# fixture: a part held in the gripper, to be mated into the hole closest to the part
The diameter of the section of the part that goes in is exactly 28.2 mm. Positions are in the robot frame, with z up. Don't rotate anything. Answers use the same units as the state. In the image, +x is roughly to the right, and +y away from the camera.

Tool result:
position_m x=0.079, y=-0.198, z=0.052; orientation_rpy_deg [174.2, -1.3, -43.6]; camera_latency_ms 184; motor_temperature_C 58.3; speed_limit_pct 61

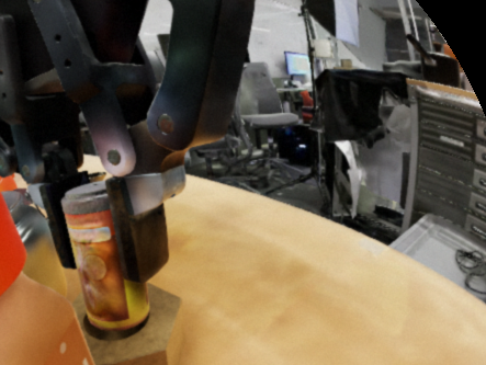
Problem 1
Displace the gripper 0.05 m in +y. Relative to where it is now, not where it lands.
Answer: x=0.000, y=0.050, z=0.000
